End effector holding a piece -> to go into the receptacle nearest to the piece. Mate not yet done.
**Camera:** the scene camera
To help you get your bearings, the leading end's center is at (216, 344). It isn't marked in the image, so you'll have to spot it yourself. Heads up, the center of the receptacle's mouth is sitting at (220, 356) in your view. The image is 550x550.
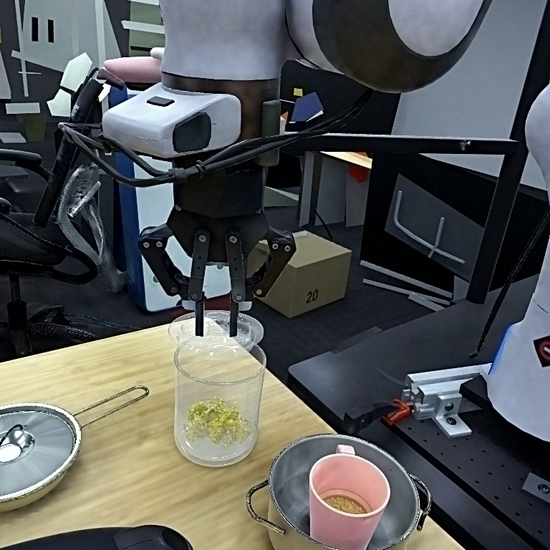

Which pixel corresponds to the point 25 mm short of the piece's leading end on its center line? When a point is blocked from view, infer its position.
(216, 319)
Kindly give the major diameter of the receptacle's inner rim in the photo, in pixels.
86 px
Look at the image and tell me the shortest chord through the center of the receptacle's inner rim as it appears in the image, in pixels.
48 px
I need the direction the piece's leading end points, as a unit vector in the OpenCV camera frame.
[-0.06, 0.96, 0.28]
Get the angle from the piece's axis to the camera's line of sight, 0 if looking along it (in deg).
66 deg
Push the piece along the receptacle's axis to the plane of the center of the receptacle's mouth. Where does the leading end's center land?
(215, 350)
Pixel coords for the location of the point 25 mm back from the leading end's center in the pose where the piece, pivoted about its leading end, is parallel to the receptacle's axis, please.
(217, 321)
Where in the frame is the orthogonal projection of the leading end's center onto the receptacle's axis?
(221, 349)
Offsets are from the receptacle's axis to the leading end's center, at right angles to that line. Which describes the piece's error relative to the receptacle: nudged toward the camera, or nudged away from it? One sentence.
It's nudged away from the camera.
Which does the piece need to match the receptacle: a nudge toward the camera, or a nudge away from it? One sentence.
It needs a nudge toward the camera.
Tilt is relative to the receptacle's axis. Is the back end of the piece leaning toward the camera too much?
No
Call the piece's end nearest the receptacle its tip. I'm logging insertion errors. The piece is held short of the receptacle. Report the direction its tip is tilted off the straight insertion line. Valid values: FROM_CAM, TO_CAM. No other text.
TO_CAM
